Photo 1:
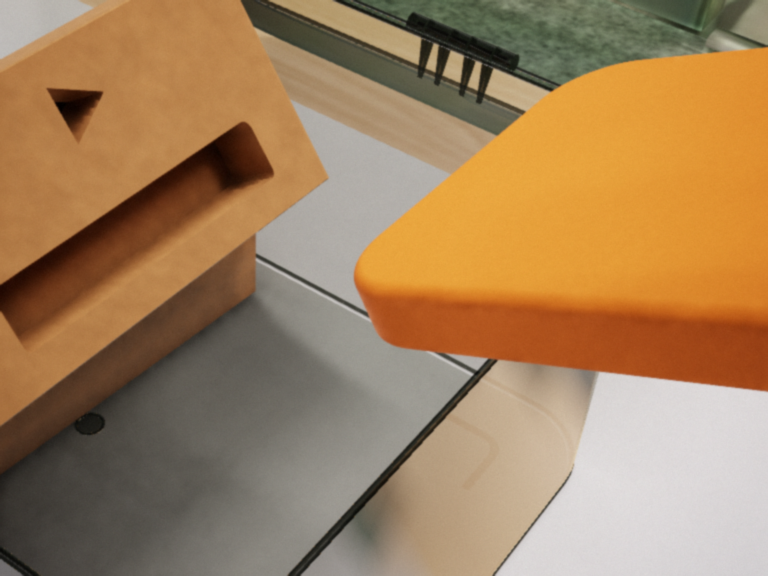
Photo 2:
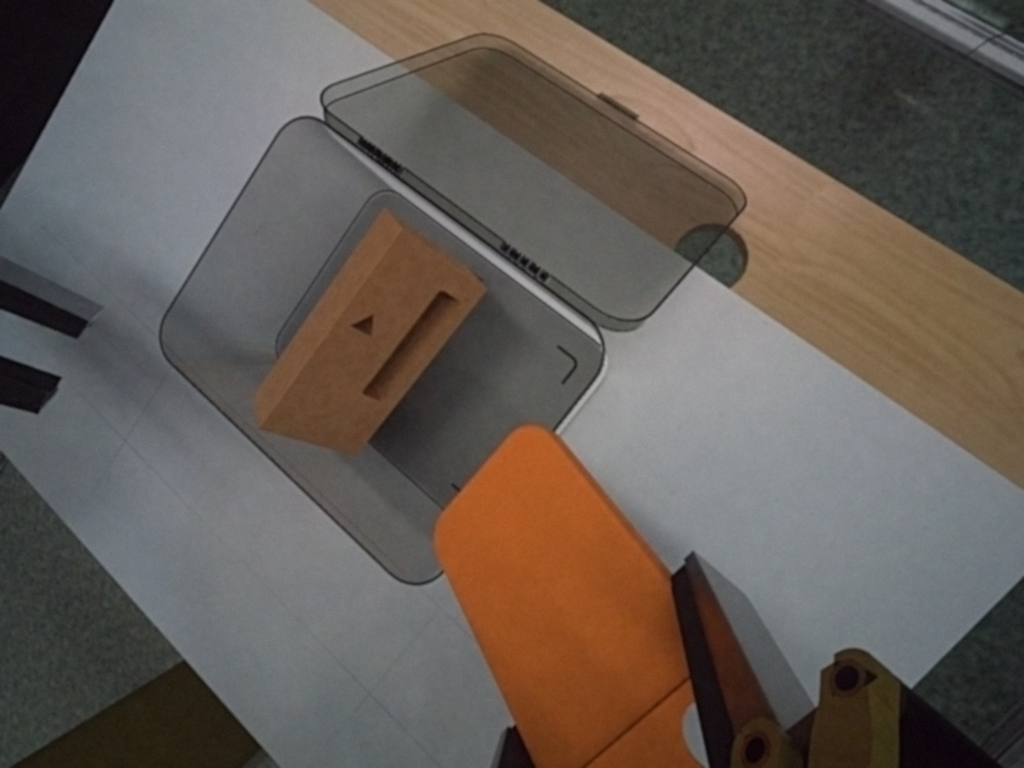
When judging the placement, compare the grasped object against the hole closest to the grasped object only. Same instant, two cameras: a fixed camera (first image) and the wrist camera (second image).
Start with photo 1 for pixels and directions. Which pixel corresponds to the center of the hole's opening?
(144, 228)
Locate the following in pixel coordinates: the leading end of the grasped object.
(470, 191)
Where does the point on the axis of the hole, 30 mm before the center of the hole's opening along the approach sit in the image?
(216, 220)
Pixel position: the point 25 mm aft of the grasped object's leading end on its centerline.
(589, 190)
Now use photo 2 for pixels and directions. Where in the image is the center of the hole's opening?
(410, 348)
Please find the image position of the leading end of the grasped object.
(482, 474)
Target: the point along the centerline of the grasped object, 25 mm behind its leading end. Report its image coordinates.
(509, 518)
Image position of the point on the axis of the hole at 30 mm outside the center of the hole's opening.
(426, 376)
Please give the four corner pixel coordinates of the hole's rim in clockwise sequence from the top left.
(440, 288), (461, 302), (383, 402), (360, 393)
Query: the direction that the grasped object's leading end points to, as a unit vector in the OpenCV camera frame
[-0.49, -0.60, 0.63]
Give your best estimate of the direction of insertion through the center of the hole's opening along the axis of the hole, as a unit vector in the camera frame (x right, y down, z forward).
[-0.44, -0.57, 0.69]
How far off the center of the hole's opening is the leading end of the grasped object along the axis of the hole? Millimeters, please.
107 mm
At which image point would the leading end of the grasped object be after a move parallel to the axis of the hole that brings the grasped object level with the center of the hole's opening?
(411, 348)
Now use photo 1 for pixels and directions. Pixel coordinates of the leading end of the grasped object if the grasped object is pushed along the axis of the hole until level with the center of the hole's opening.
(146, 228)
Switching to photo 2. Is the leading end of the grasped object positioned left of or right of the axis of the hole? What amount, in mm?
0 mm
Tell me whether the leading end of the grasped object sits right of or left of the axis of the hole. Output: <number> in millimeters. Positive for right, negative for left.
0
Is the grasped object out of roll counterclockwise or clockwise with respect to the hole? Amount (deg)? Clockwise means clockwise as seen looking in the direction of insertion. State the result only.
0.6° counterclockwise
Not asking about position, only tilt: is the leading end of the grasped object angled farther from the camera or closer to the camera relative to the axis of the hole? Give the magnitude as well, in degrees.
4.3° closer
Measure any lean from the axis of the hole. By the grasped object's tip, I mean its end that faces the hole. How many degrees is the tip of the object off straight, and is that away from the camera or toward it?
4.3°, toward the camera
